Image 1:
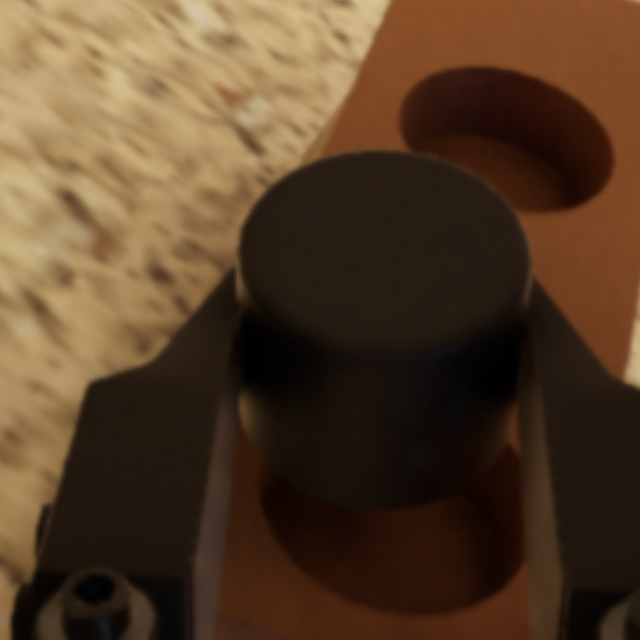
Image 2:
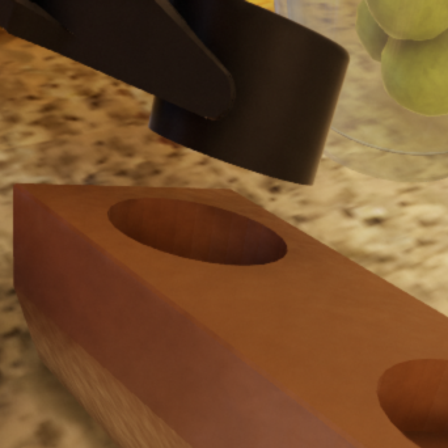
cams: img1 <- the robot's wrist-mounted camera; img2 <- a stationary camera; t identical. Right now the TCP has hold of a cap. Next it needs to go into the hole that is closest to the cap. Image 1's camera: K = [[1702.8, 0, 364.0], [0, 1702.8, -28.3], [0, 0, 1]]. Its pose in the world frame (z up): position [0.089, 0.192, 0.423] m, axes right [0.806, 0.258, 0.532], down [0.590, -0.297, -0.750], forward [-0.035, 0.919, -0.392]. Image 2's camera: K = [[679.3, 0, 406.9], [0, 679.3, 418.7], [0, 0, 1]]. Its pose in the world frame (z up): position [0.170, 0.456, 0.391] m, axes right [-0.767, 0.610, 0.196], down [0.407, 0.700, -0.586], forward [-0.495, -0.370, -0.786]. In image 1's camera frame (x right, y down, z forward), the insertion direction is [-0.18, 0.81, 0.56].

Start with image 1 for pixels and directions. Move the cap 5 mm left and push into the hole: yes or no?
No. That move goes the wrong way. Tilt the cap's back end 9° right and 2° farther from the camera, pivoting on its leading end. Move the cap 5 mm right. Then slide it straight in.
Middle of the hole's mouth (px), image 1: (398, 489)
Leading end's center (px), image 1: (377, 396)
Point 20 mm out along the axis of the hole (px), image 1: (433, 374)
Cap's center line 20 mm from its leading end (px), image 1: (383, 268)
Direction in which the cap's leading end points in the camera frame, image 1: [-0.03, 0.82, 0.57]
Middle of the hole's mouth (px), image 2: (201, 229)
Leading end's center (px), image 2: (234, 155)
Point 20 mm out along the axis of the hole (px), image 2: (216, 121)
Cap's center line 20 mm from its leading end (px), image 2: (262, 42)
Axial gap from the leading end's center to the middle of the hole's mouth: 14 mm
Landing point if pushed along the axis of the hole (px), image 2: (223, 228)
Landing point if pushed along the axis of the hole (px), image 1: (354, 477)
